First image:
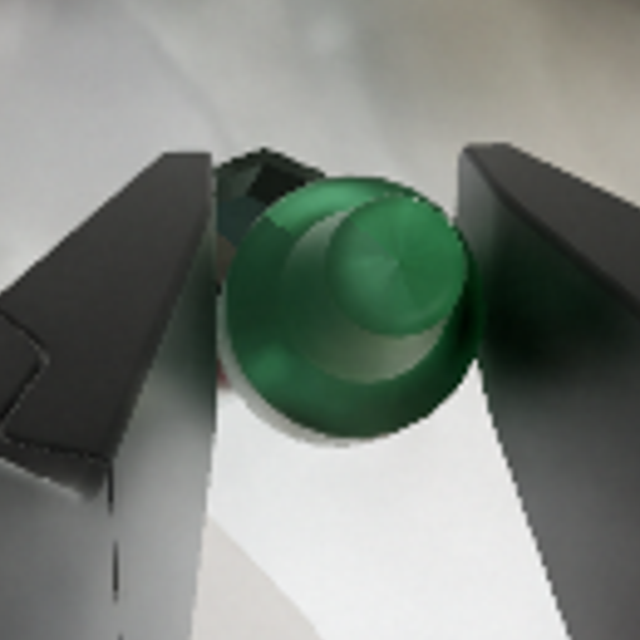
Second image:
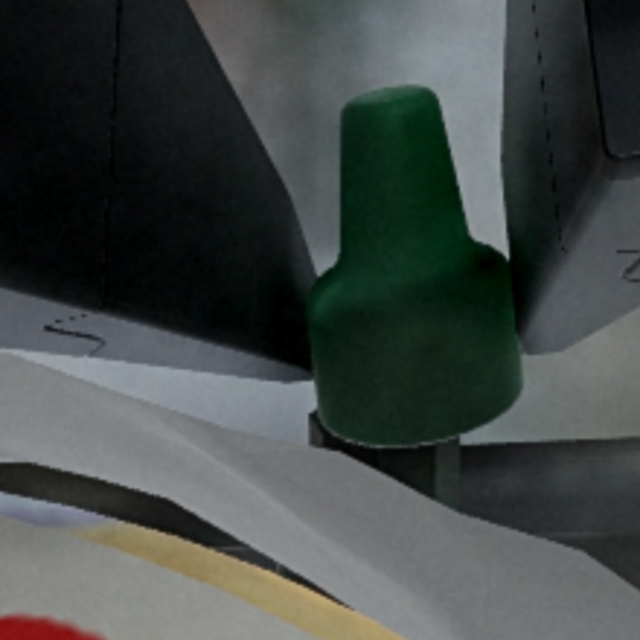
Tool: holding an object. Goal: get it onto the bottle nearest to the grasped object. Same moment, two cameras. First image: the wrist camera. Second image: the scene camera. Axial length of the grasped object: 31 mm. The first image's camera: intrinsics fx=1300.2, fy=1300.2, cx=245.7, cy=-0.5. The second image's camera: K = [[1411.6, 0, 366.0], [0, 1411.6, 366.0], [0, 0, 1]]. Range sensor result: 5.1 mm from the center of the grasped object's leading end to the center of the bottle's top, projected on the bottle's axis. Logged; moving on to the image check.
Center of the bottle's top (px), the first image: (266, 231)
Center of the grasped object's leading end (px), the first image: (335, 322)
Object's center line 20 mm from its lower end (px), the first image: (358, 283)
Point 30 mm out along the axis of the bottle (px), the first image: (345, 126)
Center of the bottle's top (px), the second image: (383, 416)
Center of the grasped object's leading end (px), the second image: (422, 405)
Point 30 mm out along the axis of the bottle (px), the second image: (383, 132)
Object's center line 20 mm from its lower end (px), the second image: (390, 209)
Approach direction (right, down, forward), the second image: [0.00, 0.94, 0.35]
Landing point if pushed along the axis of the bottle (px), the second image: (422, 452)
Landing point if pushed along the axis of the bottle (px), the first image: (322, 332)
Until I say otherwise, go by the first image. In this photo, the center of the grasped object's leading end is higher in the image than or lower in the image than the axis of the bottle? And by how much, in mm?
Lower, 8.8 mm
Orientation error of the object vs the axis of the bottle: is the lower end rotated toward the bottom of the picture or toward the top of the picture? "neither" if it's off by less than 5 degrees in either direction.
neither
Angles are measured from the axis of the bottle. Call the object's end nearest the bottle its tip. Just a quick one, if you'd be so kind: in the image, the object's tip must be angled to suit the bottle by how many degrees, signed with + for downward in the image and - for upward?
+3°
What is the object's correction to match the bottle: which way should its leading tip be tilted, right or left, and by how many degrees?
Left, 9 degrees
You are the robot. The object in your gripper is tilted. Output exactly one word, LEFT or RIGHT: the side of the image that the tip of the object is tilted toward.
RIGHT
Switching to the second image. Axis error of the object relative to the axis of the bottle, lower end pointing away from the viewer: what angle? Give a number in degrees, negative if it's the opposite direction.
2
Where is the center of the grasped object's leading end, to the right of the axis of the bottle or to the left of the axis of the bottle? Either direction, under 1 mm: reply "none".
Right
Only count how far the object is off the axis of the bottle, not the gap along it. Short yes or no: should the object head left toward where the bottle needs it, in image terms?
Yes
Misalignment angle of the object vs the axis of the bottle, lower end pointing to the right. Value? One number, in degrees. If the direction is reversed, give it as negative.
9
